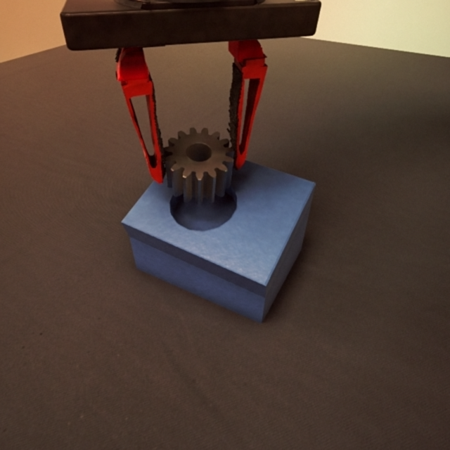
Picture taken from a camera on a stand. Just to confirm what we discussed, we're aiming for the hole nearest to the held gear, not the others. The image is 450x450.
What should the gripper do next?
Tilt the held gear's back end 8° left and 3° away from the camera, pivoting on its leading end. Move the held gear 14 mm towards the camera. Then guide it straight in.

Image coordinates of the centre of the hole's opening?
(203, 202)

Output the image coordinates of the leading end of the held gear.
(198, 178)

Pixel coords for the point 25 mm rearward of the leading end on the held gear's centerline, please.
(199, 152)

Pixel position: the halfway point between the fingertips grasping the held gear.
(200, 168)

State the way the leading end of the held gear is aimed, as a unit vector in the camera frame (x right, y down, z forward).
[-0.07, 0.52, 0.85]

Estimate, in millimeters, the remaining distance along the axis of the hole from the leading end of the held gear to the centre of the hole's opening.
7 mm

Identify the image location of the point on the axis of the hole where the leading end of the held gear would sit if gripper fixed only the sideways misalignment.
(201, 195)

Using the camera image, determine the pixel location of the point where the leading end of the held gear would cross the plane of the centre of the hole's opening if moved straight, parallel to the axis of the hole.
(200, 185)

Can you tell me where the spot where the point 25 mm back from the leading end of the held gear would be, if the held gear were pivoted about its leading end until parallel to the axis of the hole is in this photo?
(193, 151)

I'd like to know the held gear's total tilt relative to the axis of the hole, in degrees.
9°
